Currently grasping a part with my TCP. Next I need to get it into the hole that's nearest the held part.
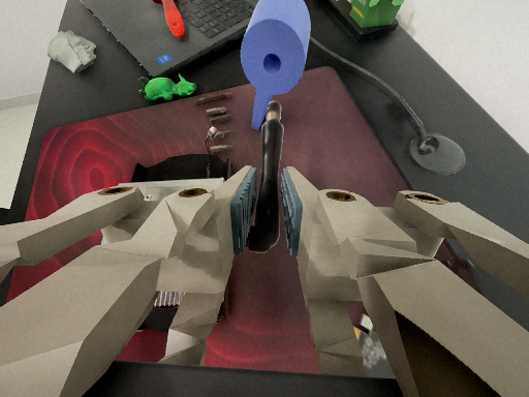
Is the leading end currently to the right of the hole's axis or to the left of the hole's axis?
Right
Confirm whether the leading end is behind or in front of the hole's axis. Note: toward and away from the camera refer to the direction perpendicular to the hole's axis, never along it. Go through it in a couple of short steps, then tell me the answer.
Leading end at (274,105), hole at (272,64)
Gap along the axis ≈ 32.3 mm
Pushed straight in, it lands at (280,77)
Its miss has a component of 9.4 px away from the viewer
Scale that way ≈ 1.33 px/mm
Offset = 9.4 / 1.33 = 7.1 mm
So: Behind
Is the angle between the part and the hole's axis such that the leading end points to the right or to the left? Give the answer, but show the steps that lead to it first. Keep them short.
Leading end at (274,105)
50 mm back along its center line: (270,160)
If it were straight, that would be at (261,160)
The difference has a component of 8.2 px to the right
At about 1.49 px/mm, that's 8.2 / 1.49 = 5.5 mm
Its back end leans asin(5.5 / 50) = 6° that way, so its leading end points to the left
So: Left
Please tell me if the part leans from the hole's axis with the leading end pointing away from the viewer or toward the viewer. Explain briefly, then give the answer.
If it were straight, the part would be seen about 41° from end-on
It's seen about 39° from end-on
Its back end leans 41 - 39 = 2° toward the viewer, so its leading end points away from the viewer
So: Away
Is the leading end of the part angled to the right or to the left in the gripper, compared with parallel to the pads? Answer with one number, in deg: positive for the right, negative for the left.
2
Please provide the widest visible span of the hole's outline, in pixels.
21 px
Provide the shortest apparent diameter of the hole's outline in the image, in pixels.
18 px
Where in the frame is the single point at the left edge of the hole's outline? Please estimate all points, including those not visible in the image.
(263,61)
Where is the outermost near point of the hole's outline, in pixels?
(274,53)
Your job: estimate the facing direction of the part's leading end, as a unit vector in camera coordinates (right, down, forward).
[0.08, -0.93, 0.35]
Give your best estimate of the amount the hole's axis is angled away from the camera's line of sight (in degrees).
31°
